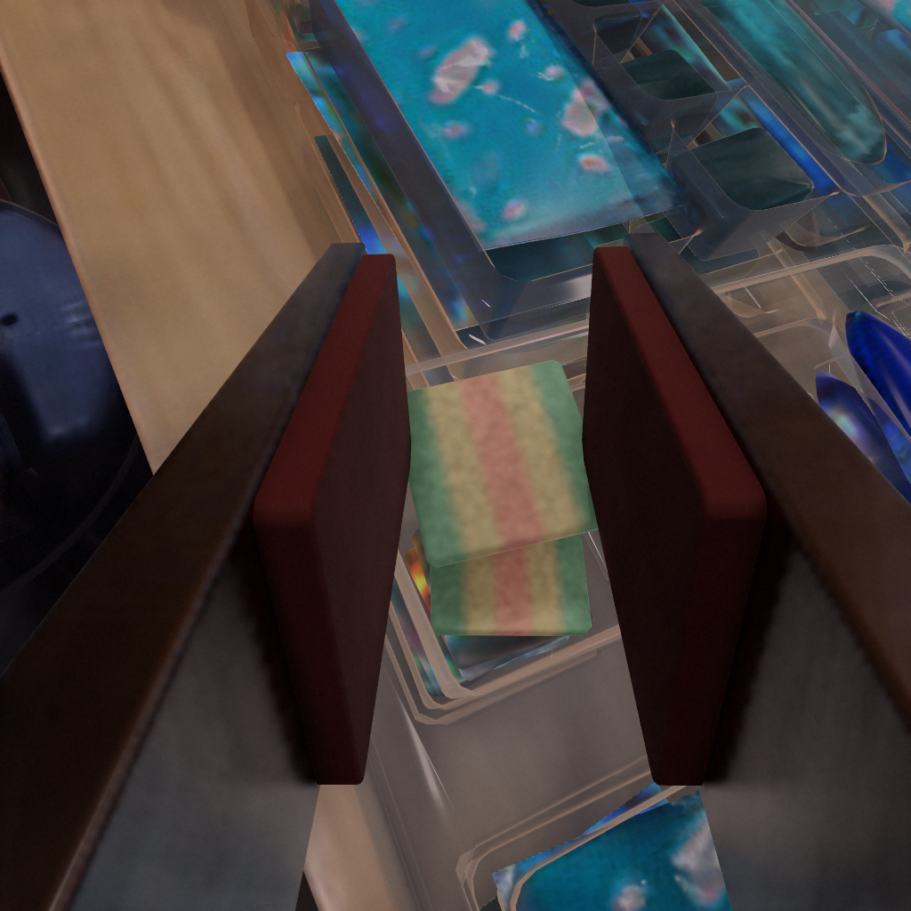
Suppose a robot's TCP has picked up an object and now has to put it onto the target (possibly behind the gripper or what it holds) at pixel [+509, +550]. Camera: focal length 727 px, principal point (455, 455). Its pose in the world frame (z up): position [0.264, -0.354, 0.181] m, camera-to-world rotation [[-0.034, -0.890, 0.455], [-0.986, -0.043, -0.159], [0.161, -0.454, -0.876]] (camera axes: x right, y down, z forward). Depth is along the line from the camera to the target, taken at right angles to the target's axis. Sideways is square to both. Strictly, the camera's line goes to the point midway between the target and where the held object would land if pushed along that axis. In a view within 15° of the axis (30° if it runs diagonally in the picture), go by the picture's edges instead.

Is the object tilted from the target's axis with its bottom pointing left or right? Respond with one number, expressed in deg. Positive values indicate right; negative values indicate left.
+11

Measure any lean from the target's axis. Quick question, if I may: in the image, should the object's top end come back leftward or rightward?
It should come back 11° rightward.

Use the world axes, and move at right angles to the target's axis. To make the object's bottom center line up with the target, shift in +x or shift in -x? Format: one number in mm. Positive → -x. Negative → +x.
+4.5

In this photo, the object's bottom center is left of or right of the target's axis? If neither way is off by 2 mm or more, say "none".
Left

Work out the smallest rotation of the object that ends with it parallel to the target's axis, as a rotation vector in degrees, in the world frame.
[12, -2, 0]

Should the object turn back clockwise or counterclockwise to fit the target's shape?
clockwise

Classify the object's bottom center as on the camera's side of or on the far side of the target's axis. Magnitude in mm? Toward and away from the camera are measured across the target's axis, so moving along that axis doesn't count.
1.5 mm to the far side

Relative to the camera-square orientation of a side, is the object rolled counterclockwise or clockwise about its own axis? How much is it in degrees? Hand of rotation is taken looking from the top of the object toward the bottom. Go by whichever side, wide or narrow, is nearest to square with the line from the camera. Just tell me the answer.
15° counterclockwise

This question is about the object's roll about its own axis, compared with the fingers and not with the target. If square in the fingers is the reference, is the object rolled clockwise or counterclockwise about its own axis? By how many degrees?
13° counterclockwise

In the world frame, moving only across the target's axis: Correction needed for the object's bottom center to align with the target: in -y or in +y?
-y

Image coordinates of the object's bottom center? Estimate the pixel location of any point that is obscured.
(498, 463)

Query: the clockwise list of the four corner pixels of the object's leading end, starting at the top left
(392, 406), (557, 369), (615, 527), (429, 571)

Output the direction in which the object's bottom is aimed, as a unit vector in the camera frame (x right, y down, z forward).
[0.04, 0.48, 0.88]

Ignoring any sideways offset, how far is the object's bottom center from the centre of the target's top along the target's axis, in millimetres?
16.1 mm

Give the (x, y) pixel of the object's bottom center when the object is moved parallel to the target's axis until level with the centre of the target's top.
(472, 517)

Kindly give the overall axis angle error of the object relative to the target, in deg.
12
